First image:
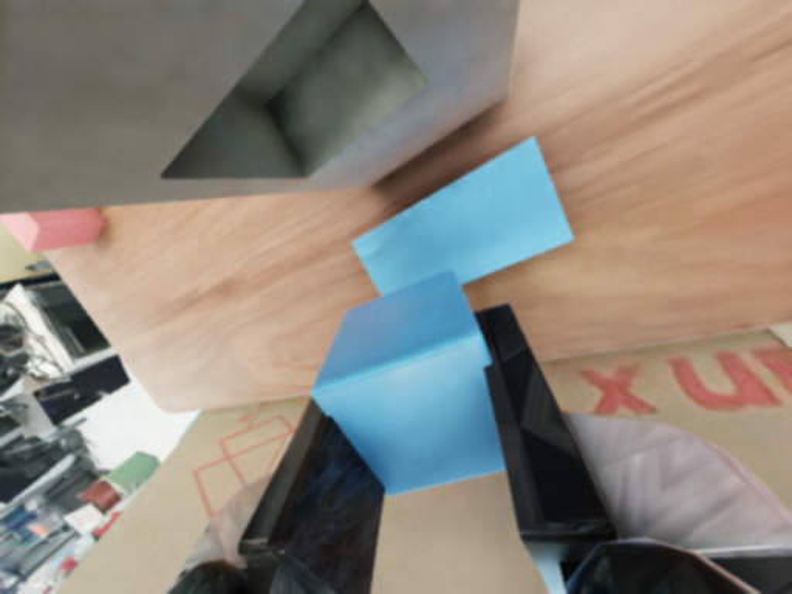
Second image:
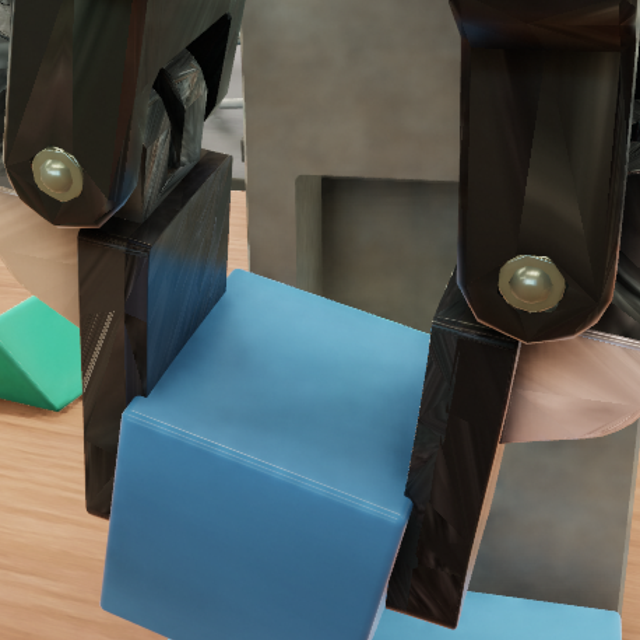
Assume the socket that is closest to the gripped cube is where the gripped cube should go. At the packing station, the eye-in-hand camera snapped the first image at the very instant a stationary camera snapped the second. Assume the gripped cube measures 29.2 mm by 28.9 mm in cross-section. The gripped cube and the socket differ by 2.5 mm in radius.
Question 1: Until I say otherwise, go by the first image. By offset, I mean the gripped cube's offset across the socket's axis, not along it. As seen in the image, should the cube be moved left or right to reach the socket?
Right
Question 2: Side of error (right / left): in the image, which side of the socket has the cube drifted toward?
Left
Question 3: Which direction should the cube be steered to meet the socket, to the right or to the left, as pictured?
It should be steered to the right.
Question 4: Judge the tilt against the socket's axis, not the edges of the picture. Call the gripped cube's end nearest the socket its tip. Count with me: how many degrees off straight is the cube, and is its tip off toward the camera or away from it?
10 degrees, toward the camera.
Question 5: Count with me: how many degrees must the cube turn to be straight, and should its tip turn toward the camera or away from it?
10 degrees, away from the camera.
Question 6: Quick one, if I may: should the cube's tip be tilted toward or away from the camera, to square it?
Away
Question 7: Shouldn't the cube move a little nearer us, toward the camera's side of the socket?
Yes
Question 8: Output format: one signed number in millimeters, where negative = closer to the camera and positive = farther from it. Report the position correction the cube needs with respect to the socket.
-2
